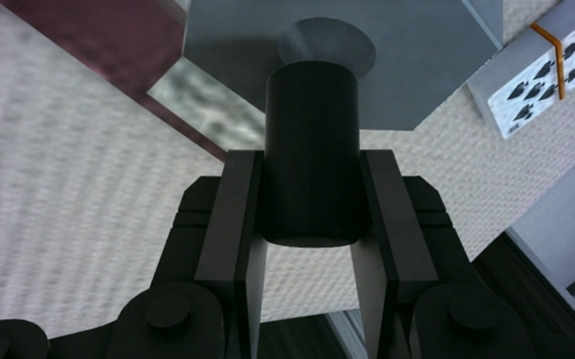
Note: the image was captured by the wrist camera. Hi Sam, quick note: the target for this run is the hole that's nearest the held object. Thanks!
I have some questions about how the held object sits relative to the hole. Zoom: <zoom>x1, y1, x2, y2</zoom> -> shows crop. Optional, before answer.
<zoom>140, 0, 460, 320</zoom>
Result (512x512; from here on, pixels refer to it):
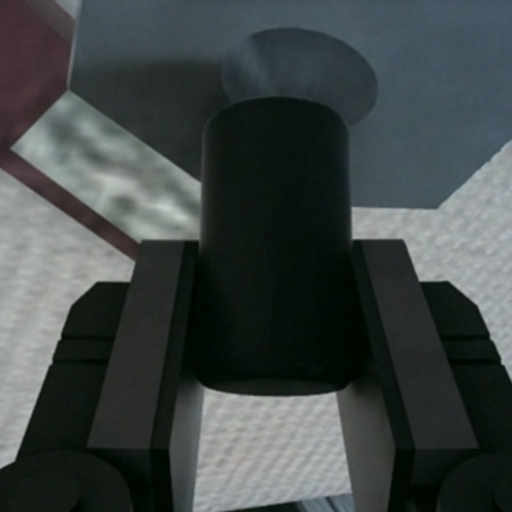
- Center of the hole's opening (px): (298, 85)
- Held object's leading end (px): (276, 125)
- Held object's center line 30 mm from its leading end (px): (273, 373)
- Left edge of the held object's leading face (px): (203, 123)
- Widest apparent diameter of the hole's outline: 159 px
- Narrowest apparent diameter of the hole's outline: 104 px
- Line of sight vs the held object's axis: 64°
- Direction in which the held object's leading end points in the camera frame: [0.02, -0.97, 0.26]
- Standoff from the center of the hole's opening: 2.4 mm
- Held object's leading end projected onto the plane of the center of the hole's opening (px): (279, 109)
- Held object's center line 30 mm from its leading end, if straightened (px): (229, 356)
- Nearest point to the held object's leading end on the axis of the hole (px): (294, 102)
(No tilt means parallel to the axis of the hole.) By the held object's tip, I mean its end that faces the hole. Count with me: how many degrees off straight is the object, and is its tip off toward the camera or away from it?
10 degrees, toward the camera.
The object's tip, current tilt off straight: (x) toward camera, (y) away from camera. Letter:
x
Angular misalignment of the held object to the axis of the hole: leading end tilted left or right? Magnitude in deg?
Left, 10°
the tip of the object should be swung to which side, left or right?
right
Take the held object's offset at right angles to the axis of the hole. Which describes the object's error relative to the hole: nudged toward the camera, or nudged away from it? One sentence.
It's nudged away from the camera.
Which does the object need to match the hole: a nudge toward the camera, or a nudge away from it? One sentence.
It needs a nudge toward the camera.
